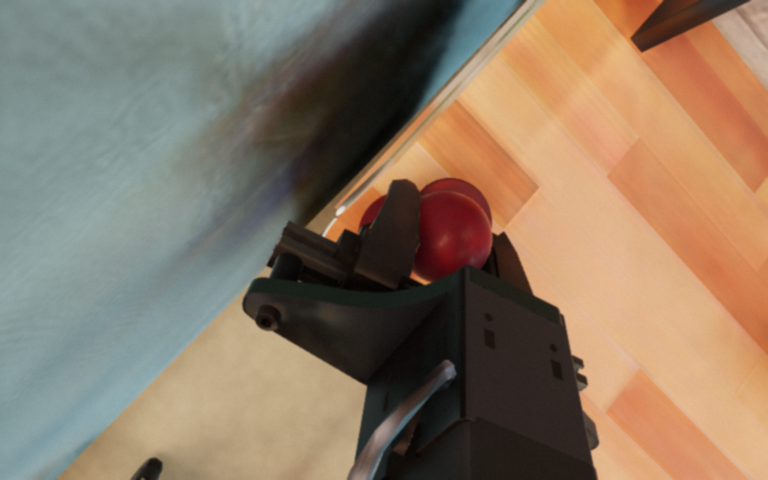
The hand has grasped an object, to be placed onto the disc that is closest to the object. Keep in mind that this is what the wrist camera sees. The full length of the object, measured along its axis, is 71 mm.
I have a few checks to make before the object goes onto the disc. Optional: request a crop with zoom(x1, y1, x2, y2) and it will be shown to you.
zoom(250, 100, 540, 390)
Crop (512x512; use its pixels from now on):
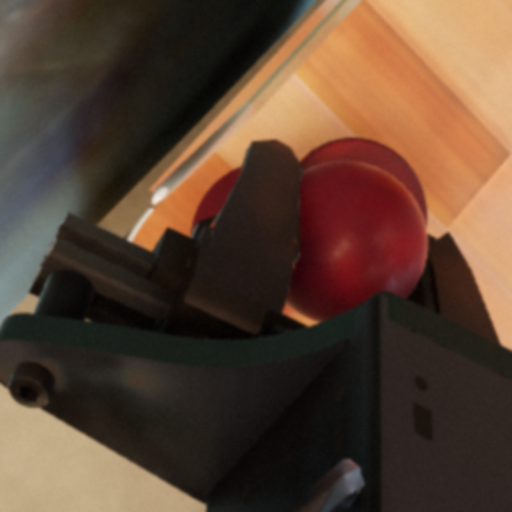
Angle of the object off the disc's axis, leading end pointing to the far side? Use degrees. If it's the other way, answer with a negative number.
0.1
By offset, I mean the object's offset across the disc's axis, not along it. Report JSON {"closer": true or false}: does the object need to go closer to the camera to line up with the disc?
{"closer": false}
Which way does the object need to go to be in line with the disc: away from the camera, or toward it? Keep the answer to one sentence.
It needs to go away from the camera.
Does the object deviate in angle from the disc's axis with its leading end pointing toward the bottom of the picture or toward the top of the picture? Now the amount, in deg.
0.2 degrees down
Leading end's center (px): (267, 241)
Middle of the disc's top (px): (356, 216)
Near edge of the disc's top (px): (279, 216)
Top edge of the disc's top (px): (356, 136)
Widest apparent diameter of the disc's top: 158 px
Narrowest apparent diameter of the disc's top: 149 px
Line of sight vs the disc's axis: 21.0 degrees
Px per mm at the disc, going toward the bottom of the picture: 4.0
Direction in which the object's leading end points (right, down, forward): [-0.23, -0.02, 0.97]
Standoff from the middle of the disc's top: 0.9 mm
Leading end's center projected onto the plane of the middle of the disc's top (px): (266, 241)
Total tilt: 0.3 degrees
